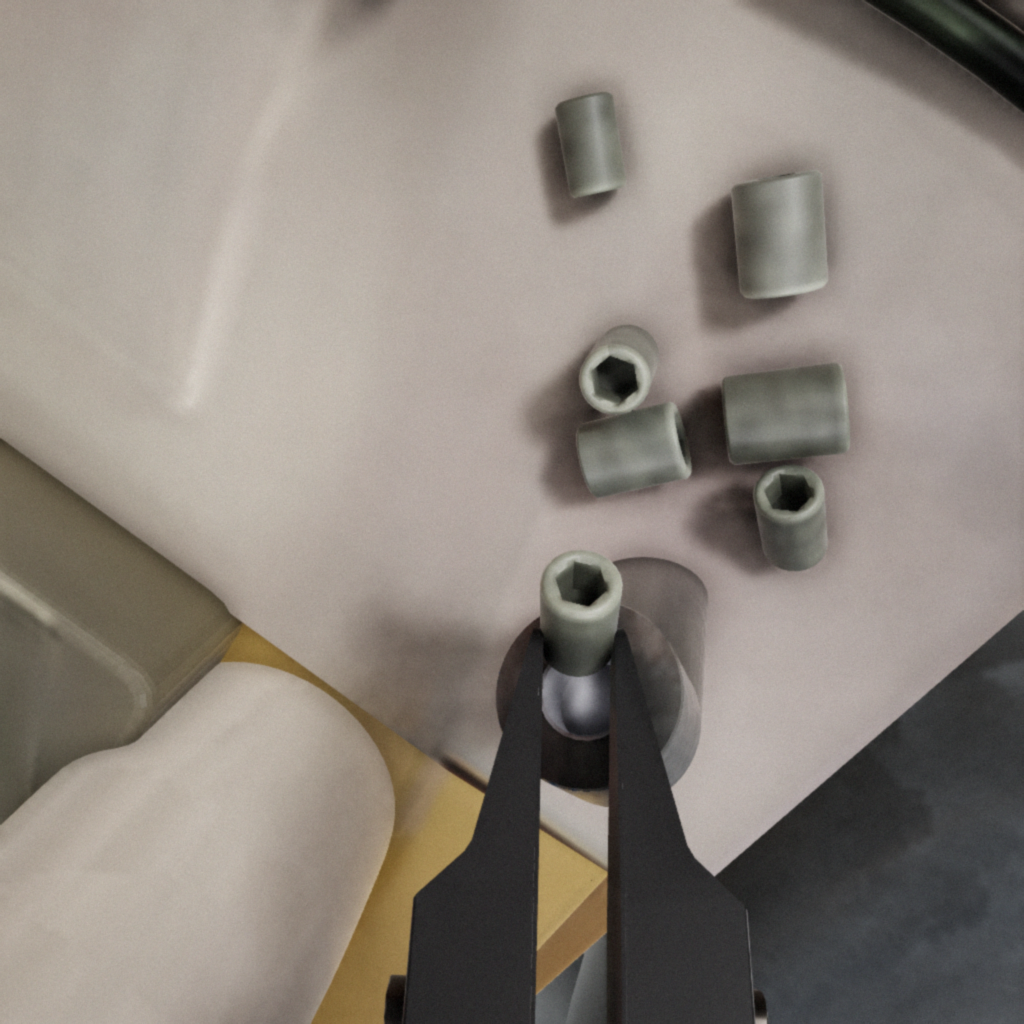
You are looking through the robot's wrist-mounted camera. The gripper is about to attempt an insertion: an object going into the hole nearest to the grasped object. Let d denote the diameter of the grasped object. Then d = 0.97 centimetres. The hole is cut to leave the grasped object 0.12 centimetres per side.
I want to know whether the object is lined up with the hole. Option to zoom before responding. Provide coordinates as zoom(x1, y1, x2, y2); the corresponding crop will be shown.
zoom(450, 560, 690, 800)
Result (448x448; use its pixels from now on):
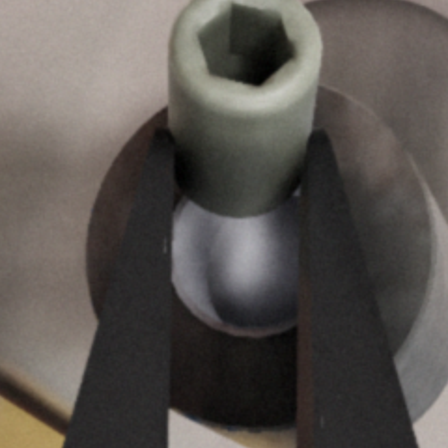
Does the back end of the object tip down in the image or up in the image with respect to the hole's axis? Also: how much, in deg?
up, 11°
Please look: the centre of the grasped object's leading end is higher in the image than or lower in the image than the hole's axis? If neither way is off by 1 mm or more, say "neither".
higher
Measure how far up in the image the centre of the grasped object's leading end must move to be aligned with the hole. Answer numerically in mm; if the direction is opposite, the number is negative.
-4.7
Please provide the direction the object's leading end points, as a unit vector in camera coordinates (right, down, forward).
[0.03, 0.57, 0.82]
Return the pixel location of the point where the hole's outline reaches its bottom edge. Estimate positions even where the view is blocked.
[256, 329]
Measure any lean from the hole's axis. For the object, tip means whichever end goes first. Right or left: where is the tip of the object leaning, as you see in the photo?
left
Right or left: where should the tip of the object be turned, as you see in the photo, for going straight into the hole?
right
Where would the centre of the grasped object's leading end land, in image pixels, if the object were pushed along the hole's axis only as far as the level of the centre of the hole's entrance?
[257, 182]
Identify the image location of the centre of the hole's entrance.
[254, 244]
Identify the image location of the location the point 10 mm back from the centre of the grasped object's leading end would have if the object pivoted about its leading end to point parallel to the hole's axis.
[202, 120]
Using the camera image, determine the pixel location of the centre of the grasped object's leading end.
[237, 159]
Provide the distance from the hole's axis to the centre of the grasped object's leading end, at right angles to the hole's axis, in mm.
4.7 mm
